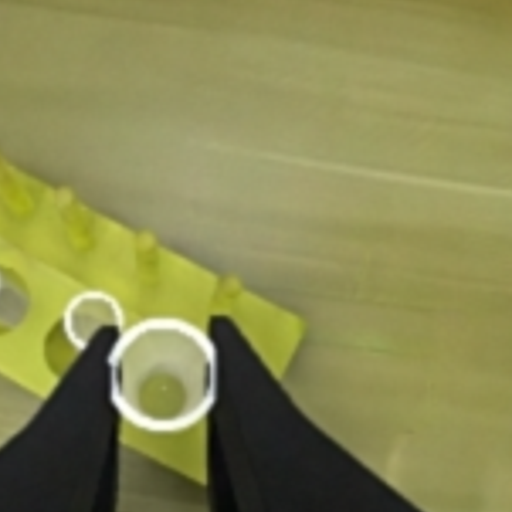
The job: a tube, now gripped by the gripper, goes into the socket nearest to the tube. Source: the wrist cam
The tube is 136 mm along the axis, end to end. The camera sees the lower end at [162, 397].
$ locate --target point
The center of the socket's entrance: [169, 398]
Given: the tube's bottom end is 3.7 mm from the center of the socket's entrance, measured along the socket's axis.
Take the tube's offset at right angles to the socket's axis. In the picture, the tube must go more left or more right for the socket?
More right
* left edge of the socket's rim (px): [132, 397]
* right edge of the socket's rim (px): [207, 398]
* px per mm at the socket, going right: 3.2
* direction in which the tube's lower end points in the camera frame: [-0.03, 0.35, 0.94]
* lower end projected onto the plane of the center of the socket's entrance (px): [162, 397]
